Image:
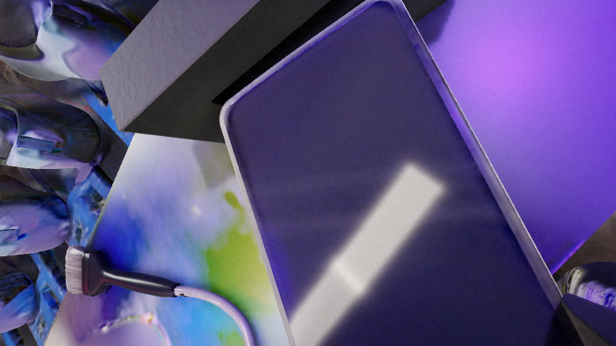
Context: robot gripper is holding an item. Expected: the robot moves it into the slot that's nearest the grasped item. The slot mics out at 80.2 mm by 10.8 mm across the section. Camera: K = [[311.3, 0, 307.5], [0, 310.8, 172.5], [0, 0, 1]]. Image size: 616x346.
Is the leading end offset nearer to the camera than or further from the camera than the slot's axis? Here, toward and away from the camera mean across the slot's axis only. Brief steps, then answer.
Leading end at (295, 57), slot at (292, 44)
Gap along the axis ≈ 4.4 mm
Pushed straight in, it lands at (291, 47)
Its miss has a component of 2.3 px further from the camera
Scale that way ≈ 1.58 px/mm
Offset = 2.3 / 1.58 = 1.5 mm
=> Further
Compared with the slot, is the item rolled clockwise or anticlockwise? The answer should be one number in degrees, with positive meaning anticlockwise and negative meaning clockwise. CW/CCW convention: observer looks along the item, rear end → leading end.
0
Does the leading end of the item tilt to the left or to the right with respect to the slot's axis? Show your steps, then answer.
Leading end at (295, 57)
50 mm back along its center line: (346, 180)
If it were straight, that would be at (356, 177)
The difference has a component of 10.3 px to the left
At about 3.01 px/mm, that's 10.3 / 3.01 = 3.4 mm
Its rear end leans asin(3.4 / 50) = 4° that way, so its leading end points to the right
=> Right
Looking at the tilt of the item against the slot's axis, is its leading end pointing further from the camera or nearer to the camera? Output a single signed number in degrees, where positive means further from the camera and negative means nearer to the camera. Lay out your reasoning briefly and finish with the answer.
If it were straight, the item would be seen about 59° from end-on
It's seen about 56° from end-on
Its rear end leans 59 - 56 = 3° nearer to the camera, so its leading end points further from the camera
=> 3
